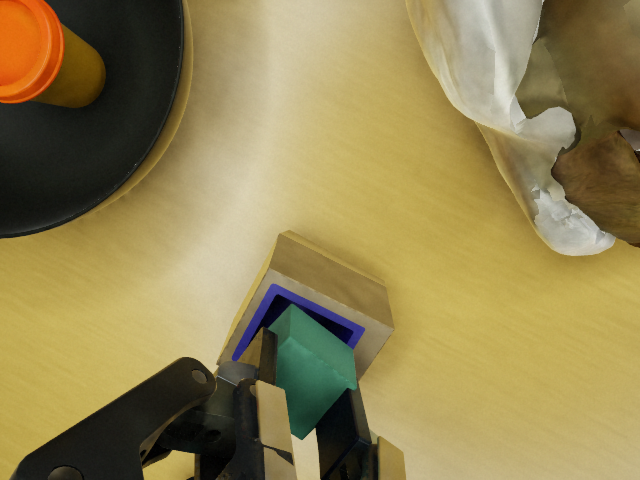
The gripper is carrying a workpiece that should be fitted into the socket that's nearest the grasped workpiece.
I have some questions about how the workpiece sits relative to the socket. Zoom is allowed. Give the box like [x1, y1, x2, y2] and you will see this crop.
[180, 230, 410, 460]
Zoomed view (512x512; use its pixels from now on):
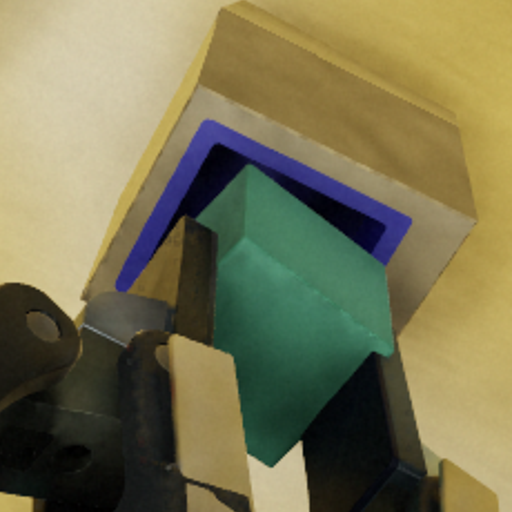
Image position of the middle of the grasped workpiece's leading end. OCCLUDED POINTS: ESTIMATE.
[262, 272]
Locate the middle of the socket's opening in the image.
[261, 256]
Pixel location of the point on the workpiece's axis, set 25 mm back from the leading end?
[263, 357]
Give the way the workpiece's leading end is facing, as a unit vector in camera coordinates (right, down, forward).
[-0.05, -0.35, 0.93]
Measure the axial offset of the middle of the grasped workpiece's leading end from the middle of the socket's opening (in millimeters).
3.0 mm
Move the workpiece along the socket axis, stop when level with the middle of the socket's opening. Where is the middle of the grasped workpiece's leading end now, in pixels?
[264, 263]
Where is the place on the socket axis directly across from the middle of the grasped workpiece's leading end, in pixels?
[260, 264]
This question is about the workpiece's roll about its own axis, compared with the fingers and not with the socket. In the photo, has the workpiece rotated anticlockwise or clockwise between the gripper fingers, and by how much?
It has rotated 8° clockwise between the fingers.
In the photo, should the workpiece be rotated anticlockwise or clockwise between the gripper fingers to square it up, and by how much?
It should be rotated 8° anticlockwise between the fingers.
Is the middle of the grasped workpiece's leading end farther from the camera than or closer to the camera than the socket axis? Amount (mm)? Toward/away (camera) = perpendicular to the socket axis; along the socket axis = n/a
Farther, 1.6 mm
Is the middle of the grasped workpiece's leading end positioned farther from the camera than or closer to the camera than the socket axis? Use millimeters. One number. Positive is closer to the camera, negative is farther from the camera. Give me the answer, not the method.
-1.6
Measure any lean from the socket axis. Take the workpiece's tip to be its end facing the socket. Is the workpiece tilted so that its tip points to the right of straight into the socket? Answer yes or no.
no
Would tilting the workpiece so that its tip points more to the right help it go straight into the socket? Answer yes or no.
yes
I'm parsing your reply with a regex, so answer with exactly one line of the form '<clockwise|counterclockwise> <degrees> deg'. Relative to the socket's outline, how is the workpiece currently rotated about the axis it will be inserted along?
clockwise 14 deg
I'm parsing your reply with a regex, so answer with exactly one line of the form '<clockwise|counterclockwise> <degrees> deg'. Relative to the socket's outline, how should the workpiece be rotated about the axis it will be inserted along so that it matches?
counterclockwise 14 deg
